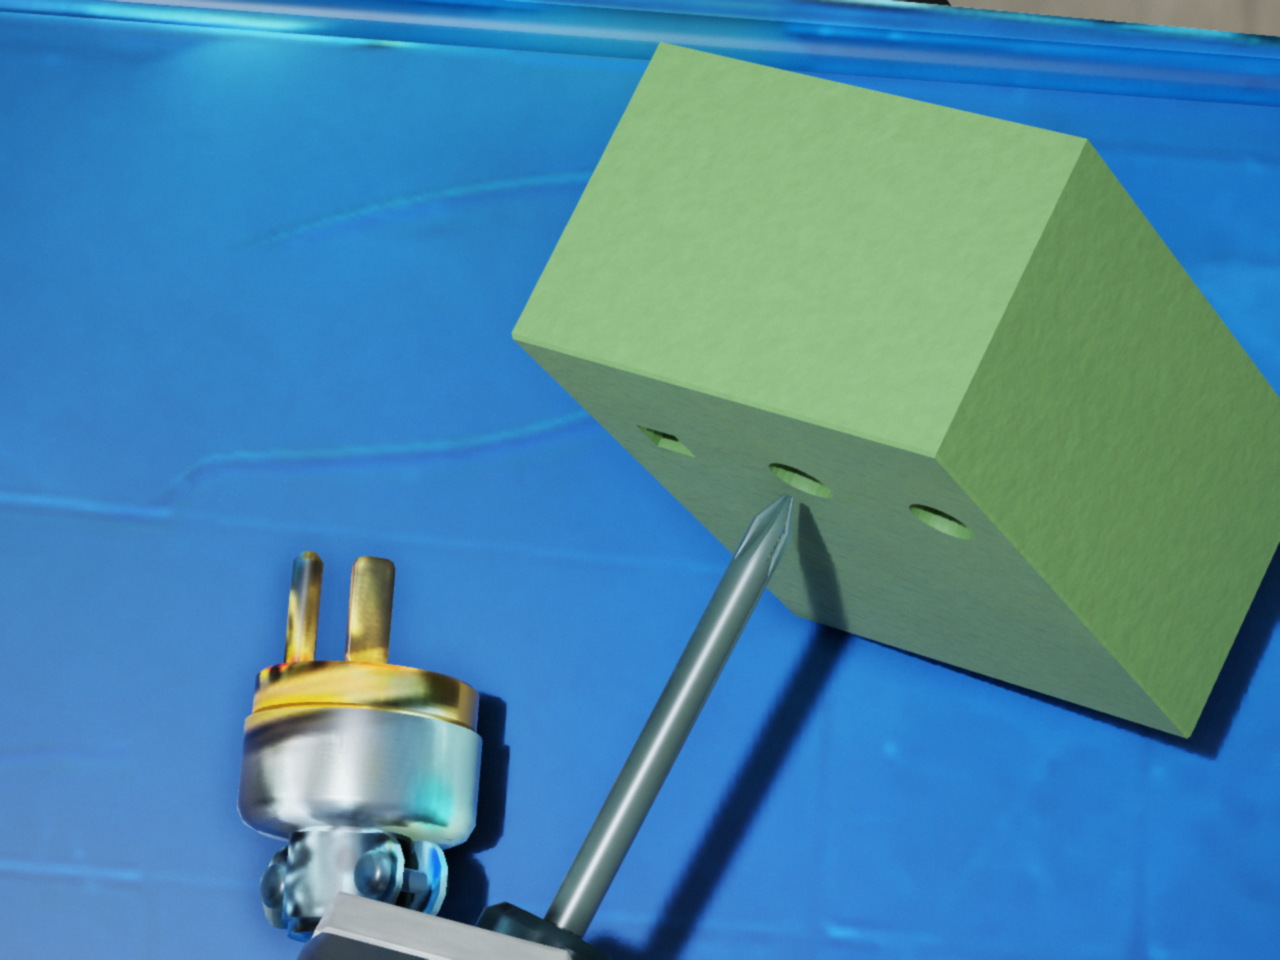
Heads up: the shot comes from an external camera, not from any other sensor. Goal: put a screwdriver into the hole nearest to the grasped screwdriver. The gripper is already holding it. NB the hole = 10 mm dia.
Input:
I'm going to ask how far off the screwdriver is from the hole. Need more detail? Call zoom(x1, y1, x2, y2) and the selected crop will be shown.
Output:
zoom(690, 420, 920, 650)
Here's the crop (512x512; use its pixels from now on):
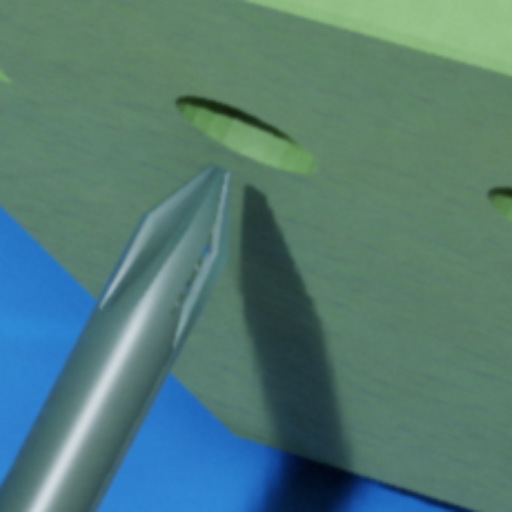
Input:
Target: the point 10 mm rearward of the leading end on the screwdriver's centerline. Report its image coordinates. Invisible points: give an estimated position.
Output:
(148, 307)
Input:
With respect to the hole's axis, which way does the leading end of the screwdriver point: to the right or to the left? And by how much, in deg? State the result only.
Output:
1° right
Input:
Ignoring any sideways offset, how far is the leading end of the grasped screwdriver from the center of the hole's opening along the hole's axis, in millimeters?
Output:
2.7 mm
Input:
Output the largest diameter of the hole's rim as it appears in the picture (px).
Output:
158
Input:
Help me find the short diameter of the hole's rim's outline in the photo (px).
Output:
39
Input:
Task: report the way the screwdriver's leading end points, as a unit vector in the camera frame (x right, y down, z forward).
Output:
[0.46, -0.88, 0.14]
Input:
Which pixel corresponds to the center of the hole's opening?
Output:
(246, 134)
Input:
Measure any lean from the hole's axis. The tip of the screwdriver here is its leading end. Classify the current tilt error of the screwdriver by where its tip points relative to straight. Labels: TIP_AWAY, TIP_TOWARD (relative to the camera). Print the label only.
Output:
TIP_TOWARD
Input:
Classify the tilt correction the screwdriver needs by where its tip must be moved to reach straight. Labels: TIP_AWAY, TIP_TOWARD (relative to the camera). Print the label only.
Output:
TIP_AWAY
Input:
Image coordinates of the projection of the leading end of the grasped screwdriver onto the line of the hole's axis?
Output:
(228, 172)
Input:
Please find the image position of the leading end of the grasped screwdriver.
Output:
(220, 168)
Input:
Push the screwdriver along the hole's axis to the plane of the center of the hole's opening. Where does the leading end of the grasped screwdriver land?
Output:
(239, 130)
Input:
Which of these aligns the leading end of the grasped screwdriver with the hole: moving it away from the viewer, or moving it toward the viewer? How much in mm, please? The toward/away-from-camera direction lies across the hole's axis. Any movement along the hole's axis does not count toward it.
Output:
0.1 mm away
